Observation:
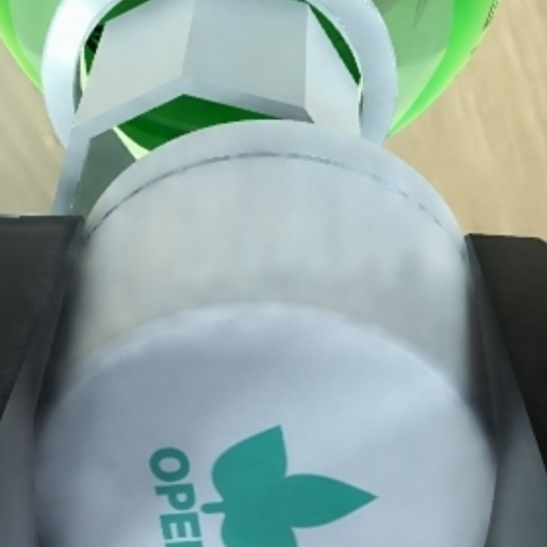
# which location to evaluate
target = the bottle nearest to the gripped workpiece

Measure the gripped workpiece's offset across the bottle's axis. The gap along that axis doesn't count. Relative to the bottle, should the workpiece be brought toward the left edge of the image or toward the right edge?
It should be brought toward the left edge.

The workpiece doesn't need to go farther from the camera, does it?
No, it doesn't.
